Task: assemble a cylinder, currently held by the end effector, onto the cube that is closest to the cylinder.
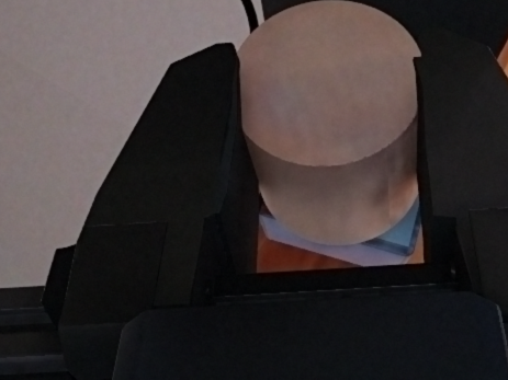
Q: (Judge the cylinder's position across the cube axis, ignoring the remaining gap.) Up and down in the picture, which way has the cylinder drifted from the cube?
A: Down

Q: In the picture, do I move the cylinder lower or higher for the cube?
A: Move it higher in the picture.

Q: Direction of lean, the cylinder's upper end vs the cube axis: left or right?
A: Left

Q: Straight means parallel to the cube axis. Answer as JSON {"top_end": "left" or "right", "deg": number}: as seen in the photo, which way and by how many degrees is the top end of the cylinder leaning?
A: {"top_end": "left", "deg": 5}

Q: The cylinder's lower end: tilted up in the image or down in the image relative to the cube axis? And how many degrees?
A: 12° down
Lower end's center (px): [340, 167]
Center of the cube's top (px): [354, 156]
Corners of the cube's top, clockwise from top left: [299, 64], [451, 105], [414, 257], [252, 211]
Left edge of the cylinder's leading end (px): [258, 170]
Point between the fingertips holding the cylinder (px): [331, 86]
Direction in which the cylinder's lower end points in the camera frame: [0.06, 0.56, 0.83]
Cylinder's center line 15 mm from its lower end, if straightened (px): [342, 144]
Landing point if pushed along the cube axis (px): [339, 176]
